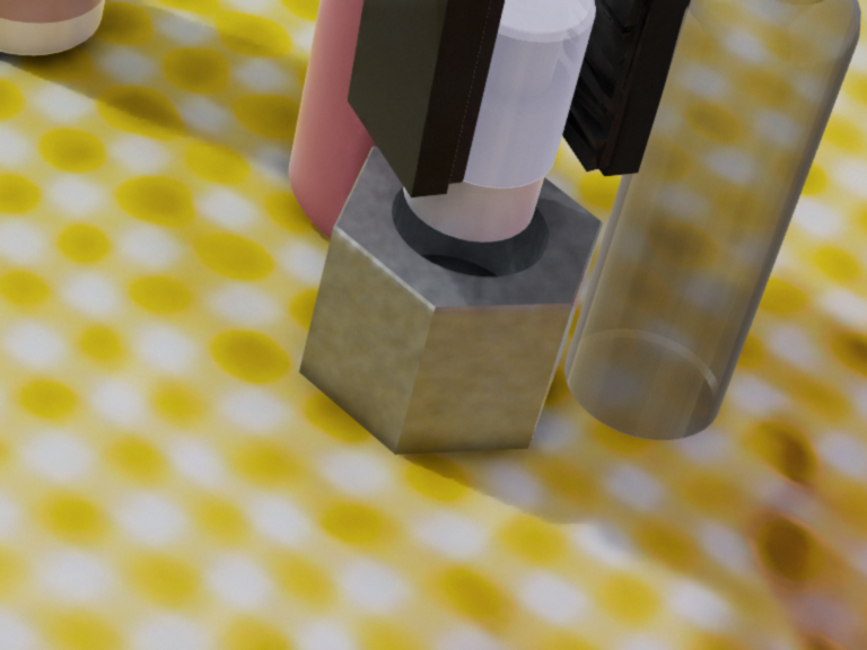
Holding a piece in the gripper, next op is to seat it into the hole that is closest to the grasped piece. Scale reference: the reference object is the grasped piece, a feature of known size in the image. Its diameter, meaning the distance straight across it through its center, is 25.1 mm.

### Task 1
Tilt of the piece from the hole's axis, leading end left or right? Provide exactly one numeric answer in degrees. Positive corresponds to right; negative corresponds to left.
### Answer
0
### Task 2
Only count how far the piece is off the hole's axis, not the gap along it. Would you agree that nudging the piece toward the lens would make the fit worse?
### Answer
No
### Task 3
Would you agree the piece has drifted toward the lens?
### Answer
No
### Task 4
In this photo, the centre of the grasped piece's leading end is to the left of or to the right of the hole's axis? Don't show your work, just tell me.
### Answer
left
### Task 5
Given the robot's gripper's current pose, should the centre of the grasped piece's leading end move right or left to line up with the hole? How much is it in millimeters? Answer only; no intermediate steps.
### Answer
1.5 mm right
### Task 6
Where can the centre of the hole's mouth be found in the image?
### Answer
(470, 223)
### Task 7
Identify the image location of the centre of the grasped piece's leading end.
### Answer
(468, 197)
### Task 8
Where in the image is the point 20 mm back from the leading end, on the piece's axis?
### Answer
(493, 108)
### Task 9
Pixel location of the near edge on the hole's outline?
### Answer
(457, 272)
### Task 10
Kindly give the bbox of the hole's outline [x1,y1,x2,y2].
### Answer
[392, 171, 548, 276]
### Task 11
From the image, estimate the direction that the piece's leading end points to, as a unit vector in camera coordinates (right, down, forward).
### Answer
[-0.20, 0.73, 0.66]
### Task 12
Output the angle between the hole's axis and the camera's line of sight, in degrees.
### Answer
52
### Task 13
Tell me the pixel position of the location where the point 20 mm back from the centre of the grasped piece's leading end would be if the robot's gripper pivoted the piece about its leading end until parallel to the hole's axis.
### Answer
(493, 108)
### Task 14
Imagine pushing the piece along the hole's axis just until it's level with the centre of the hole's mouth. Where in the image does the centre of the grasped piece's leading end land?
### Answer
(465, 210)
